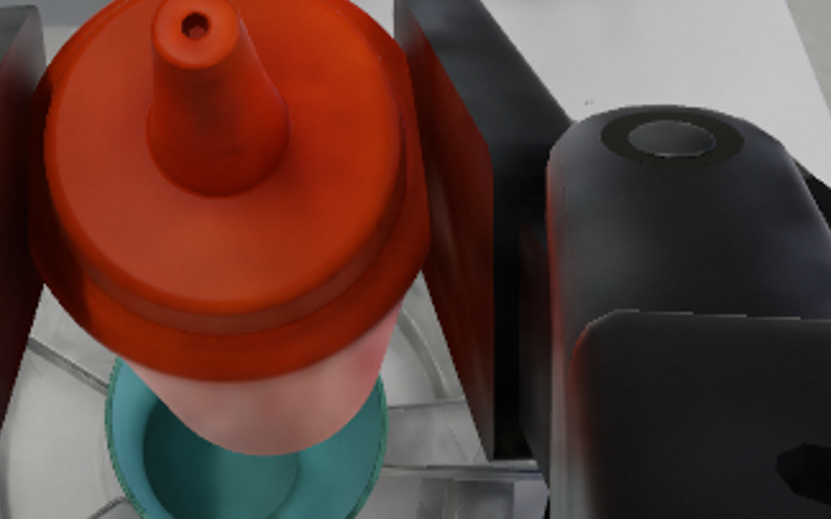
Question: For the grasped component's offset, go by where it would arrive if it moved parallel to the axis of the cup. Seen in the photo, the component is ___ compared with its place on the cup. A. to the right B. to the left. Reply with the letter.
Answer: B
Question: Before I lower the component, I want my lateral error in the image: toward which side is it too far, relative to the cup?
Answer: The left.
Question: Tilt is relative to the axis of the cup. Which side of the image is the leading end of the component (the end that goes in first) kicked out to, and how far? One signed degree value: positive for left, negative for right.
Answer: -8°
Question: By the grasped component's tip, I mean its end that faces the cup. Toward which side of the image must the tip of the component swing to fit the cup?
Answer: Left
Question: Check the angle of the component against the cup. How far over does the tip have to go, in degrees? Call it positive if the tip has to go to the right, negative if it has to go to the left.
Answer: -8°
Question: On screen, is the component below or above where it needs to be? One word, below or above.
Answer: above
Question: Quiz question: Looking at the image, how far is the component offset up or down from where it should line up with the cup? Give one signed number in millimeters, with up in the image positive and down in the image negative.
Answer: +7.2 mm
